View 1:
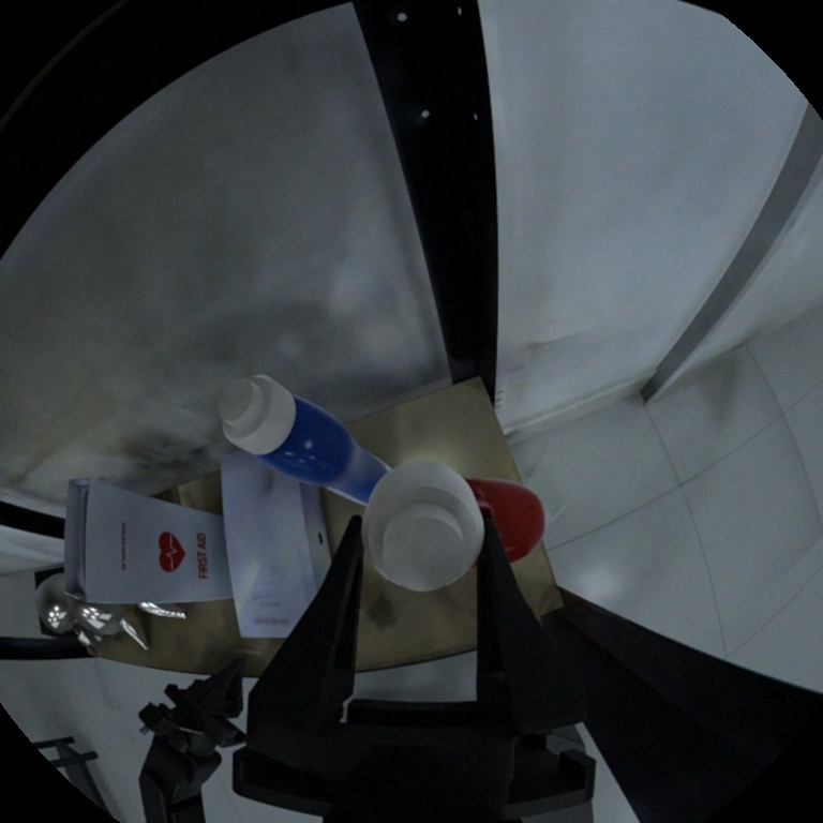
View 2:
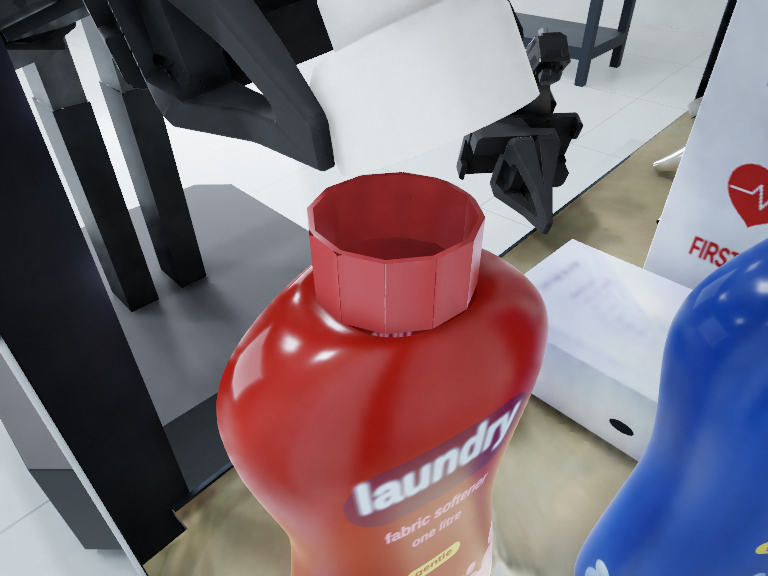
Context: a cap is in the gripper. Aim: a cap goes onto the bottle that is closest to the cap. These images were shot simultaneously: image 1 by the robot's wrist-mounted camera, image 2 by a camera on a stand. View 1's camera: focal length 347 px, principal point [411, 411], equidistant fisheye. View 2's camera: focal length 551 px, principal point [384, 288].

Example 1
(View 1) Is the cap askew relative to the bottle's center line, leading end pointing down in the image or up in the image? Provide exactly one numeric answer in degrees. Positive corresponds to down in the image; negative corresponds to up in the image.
-27
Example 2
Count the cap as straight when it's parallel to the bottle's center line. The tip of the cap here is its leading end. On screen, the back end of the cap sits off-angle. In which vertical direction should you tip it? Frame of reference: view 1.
Up
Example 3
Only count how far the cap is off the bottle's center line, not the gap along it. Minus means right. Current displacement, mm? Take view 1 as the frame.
10.5 mm
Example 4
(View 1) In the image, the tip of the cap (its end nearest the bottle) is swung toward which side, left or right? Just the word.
left
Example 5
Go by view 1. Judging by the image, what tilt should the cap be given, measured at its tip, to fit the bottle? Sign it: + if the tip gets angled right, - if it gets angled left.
9°
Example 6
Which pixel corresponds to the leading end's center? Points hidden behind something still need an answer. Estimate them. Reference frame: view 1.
[422, 517]
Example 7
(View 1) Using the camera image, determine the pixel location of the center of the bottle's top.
[451, 519]
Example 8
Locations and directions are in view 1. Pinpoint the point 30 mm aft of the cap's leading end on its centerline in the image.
[422, 551]
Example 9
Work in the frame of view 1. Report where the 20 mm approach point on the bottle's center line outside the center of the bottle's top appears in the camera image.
[447, 516]
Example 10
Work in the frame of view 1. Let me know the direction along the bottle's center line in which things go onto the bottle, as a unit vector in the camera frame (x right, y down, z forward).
[0.20, 0.37, 0.91]
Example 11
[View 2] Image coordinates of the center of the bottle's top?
[394, 211]
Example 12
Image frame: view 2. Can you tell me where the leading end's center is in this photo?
[435, 134]
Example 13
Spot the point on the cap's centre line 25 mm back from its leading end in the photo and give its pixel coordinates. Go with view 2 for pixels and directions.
[392, 17]
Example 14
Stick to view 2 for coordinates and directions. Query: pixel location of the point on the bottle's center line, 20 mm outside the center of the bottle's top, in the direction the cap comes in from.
[394, 127]
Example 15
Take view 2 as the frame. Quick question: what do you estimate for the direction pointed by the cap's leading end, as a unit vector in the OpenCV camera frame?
[0.38, 0.87, 0.31]
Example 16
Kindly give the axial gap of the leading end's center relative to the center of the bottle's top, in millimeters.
16.2 mm
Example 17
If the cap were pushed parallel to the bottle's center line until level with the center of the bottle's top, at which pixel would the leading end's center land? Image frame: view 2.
[432, 199]
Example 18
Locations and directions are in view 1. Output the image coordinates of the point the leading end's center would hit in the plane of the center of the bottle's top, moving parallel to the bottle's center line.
[428, 519]
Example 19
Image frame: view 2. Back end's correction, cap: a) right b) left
a
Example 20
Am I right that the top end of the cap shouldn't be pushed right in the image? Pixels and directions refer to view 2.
No
